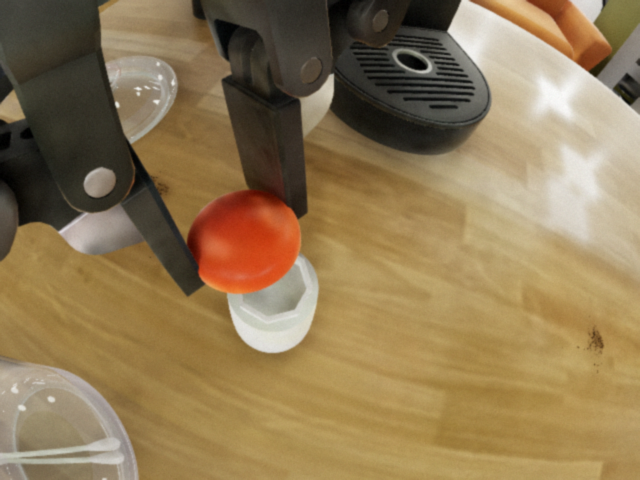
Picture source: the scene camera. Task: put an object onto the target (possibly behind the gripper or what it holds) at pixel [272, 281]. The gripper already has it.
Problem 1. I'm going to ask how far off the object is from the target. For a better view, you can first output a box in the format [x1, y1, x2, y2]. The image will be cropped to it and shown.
[160, 150, 400, 390]
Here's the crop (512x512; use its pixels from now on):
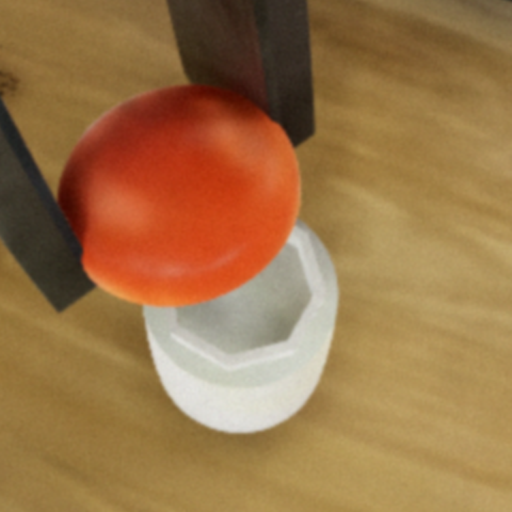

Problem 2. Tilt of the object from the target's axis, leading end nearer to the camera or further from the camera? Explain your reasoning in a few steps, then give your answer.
If it were straight, the object would be seen about 24° from end-on
It's seen about 37° from end-on
Its tail end leans 37 - 24 = 13° further from the camera, so its leading end points nearer to the camera
Final answer: Nearer

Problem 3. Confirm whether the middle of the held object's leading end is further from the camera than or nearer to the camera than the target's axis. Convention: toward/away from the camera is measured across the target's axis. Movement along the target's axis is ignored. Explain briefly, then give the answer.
Leading end at [180, 199], target at [240, 281]
Gap along the axis ≈ 15.1 mm
Pushed straight on, it lands at [188, 242]
Its miss has a component of 43.4 px further from the camera
Scale that way ≈ 6.82 px/mm
Offset = 43.4 / 6.82 = 6.4 mm
Final answer: Further
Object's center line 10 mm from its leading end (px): [162, 146]
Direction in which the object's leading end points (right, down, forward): [0.02, 0.58, 0.81]
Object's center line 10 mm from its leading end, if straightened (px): [174, 162]
